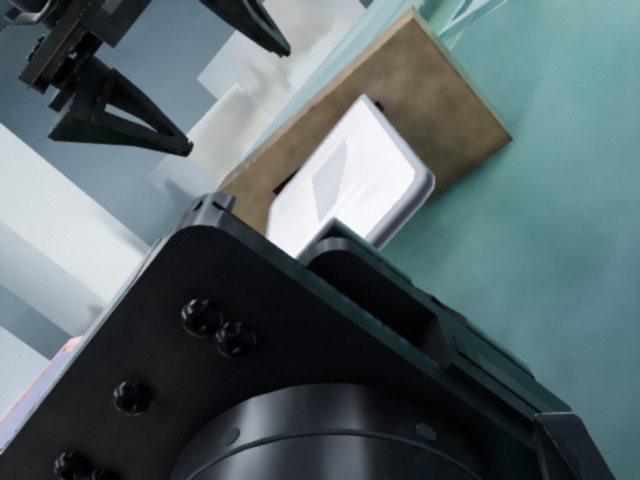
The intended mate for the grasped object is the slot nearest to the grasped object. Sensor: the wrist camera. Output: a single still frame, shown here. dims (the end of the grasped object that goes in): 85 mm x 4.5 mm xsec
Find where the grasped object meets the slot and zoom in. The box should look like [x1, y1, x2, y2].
[130, 0, 440, 310]
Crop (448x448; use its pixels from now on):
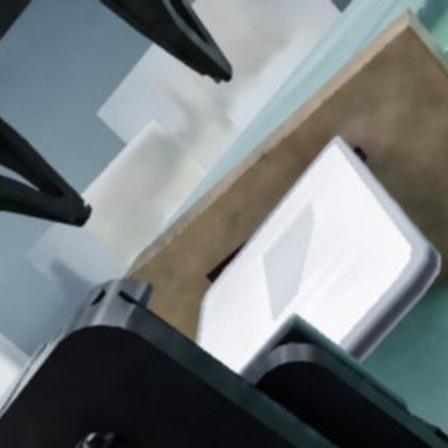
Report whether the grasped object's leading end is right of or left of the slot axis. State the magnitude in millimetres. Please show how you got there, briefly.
Leading end at (271, 220), slot at (282, 220)
Gap along the axis ≈ 8.6 mm
Pushed straight in, it lands at (274, 212)
Its miss has a component of 9.9 px left
Scale that way ≈ 2.45 px/mm
Offset = 9.9 / 2.45 = 4.0 mm
Answer: 4.0 mm left
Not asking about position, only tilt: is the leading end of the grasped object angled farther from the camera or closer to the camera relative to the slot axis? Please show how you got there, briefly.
If it were straight, the grasped object would be seen about 24° from end-on
It's seen about 13° from end-on
Its tail end leans 24 - 13 = 11° closer to the camera, so its leading end points farther from the camera
Answer: Farther
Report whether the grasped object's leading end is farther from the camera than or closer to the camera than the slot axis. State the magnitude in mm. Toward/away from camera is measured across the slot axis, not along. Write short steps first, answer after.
Leading end at (271, 220), slot at (282, 220)
Gap along the axis ≈ 8.6 mm
Pushed straight in, it lands at (274, 212)
Its miss has a component of 4.8 px closer to the camera
Scale that way ≈ 2.27 px/mm
Offset = 4.8 / 2.27 = 2.1 mm
Answer: 2.1 mm closer
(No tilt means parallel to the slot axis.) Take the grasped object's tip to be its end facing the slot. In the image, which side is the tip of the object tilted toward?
Left
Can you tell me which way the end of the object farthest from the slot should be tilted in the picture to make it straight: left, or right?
Left
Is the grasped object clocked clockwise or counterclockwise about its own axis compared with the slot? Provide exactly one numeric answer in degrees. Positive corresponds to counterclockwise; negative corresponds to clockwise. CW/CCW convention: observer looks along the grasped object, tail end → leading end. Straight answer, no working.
7
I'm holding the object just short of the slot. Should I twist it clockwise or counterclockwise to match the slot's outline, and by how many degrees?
Clockwise, 7 degrees.
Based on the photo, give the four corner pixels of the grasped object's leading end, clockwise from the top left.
(329, 141), (338, 148), (217, 294), (208, 288)
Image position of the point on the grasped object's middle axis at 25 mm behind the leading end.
(273, 236)
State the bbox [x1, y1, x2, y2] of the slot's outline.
[205, 145, 368, 286]
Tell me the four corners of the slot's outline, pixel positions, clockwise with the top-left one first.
(205, 276), (358, 145), (368, 157), (215, 286)
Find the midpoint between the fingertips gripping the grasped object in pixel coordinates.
(286, 373)
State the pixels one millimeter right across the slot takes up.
2.4
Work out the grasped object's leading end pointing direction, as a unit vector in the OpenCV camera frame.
[-0.03, -0.37, 0.93]
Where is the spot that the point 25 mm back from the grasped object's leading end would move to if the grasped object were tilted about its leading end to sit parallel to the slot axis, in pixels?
(262, 246)
